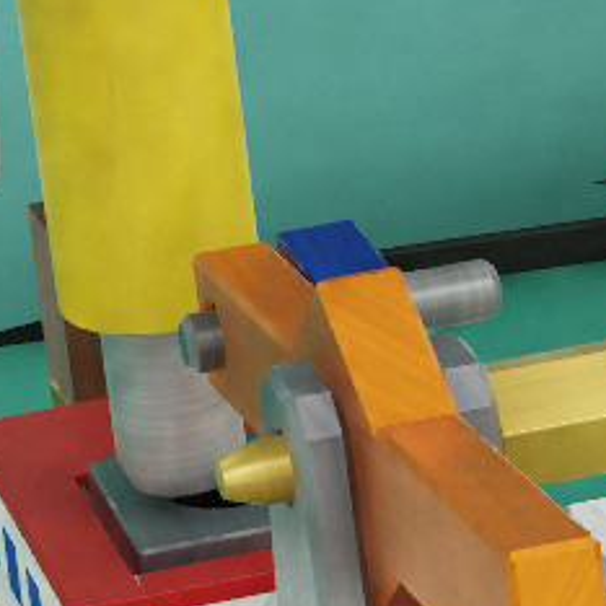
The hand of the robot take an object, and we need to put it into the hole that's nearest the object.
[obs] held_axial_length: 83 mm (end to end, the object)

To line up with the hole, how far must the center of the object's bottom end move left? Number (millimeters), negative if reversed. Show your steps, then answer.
Bottom at (184, 473), hole at (226, 480)
Gap along the axis ≈ 2.0 mm
Pushed straight in, it lands at (186, 490)
Its miss has a component of 40.7 px left
Scale that way ≈ 9.23 px/mm
Offset = 40.7 / 9.23 = 4.4 mm
So: -4.4
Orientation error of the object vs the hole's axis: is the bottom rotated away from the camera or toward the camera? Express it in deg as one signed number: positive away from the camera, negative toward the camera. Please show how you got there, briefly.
Bottom at (184, 473)
50 mm back along its center line: (127, 41)
If it were straight, that would be at (134, 39)
The difference has a component of 1.1 px toward the camera
At about 3.11 px/mm, that's 1.1 / 3.11 = 0.4 mm
Its upper end leans asin(0.4 / 50) = 0° that way
So: 0
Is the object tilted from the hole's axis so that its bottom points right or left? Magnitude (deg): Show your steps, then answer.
Bottom at (184, 473)
50 mm back along its center line: (127, 41)
If it were straight, that would be at (134, 39)
The difference has a component of 7.1 px left
At about 9.53 px/mm, that's 7.1 / 9.53 = 0.7 mm
Its upper end leans asin(0.7 / 50) = 1° that way, so its bottom points right
So: 1° right
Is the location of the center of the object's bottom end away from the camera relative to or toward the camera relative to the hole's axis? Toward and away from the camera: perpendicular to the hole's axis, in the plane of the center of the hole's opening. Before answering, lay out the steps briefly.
Bottom at (184, 473), hole at (226, 480)
Gap along the axis ≈ 2.0 mm
Pushed straight in, it lands at (186, 490)
Its miss has a component of 5.3 px toward the camera
Scale that way ≈ 3.74 px/mm
Offset = 5.3 / 3.74 = 1.4 mm
So: Toward
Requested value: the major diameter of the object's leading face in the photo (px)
117
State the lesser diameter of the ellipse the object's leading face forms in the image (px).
48
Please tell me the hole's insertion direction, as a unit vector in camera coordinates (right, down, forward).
[0.12, 0.93, 0.34]
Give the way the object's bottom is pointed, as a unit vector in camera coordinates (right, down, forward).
[0.14, 0.93, 0.34]
